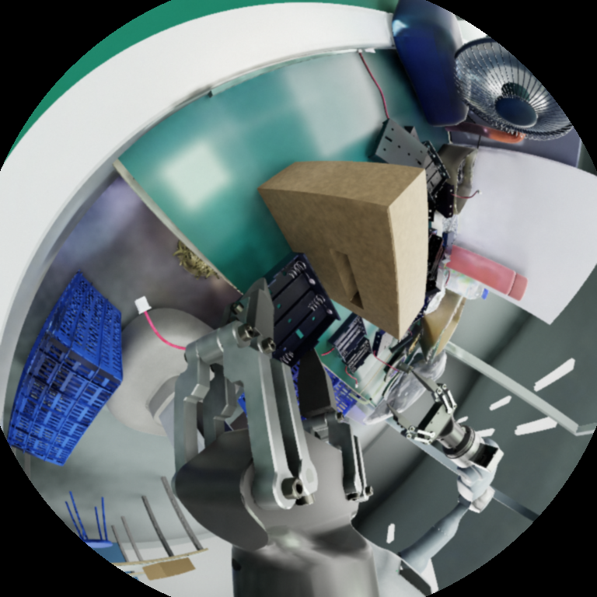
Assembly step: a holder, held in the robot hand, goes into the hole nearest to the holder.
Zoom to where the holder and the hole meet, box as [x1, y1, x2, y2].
[250, 190, 430, 370]
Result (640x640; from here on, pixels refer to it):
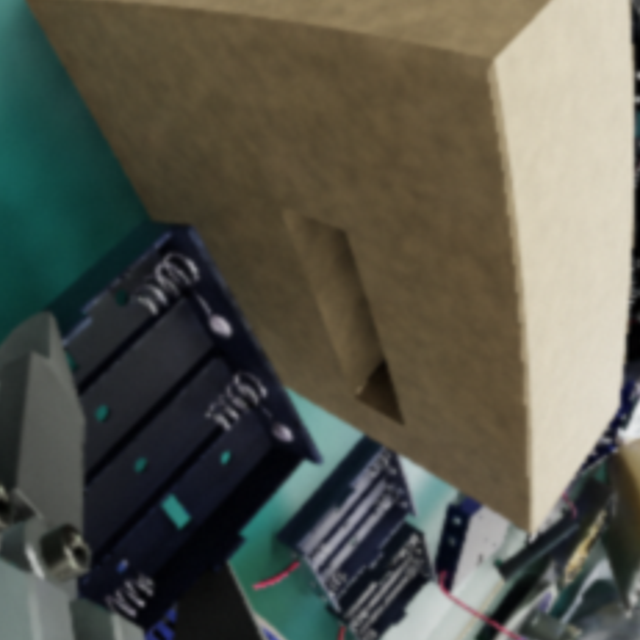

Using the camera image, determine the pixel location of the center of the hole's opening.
(350,328)

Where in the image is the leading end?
(243,346)

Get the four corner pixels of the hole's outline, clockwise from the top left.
(278,205), (345,231), (405,427), (352,397)

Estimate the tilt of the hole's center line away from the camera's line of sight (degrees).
67°

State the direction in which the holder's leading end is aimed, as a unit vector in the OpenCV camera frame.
[0.67, -0.68, 0.30]

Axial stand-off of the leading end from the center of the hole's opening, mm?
18.9 mm

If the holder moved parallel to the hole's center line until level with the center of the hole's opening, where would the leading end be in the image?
(303,282)

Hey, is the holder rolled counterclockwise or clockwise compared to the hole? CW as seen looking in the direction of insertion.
counterclockwise

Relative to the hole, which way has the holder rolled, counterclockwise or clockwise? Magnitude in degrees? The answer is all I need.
counterclockwise, 13°

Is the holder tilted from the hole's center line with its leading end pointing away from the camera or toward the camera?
away

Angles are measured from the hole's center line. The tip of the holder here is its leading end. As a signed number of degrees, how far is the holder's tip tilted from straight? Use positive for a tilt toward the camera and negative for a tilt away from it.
-6°

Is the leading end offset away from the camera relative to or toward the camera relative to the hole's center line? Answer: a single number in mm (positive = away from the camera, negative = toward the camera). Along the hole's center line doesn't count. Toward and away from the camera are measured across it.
-1.0
